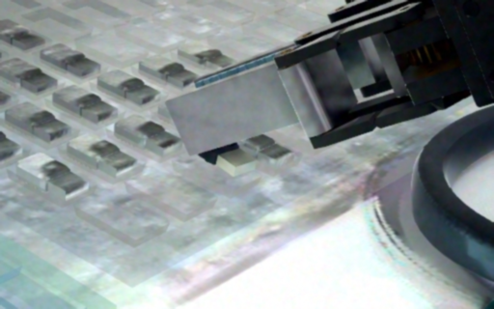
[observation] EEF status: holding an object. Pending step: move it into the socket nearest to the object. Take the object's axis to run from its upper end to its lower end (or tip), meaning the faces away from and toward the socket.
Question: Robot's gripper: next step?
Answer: Swing the object's upper end 6° to the left, pivoting on its lower end. Roll it 5° anticlockwise, as seen from its upper end. Move the object 7.8 mm further from the camera. Then slide it straight in.
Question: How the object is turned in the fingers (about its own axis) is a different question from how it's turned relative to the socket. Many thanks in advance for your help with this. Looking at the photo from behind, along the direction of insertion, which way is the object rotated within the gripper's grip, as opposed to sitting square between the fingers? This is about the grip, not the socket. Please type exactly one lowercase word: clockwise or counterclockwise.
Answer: clockwise
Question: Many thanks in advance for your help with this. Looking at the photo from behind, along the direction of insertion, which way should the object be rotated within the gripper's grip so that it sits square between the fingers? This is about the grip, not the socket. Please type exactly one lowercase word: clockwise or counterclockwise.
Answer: counterclockwise
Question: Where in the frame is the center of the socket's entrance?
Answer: (216, 167)
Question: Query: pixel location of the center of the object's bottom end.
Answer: (218, 158)
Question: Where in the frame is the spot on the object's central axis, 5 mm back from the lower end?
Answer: (220, 147)
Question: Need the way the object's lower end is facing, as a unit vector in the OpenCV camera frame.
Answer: [-0.20, 0.85, 0.48]
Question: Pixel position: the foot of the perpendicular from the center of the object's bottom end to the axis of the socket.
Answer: (217, 149)
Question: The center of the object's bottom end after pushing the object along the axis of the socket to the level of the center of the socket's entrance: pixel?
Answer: (216, 176)
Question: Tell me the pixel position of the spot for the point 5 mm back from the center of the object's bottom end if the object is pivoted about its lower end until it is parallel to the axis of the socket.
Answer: (219, 147)
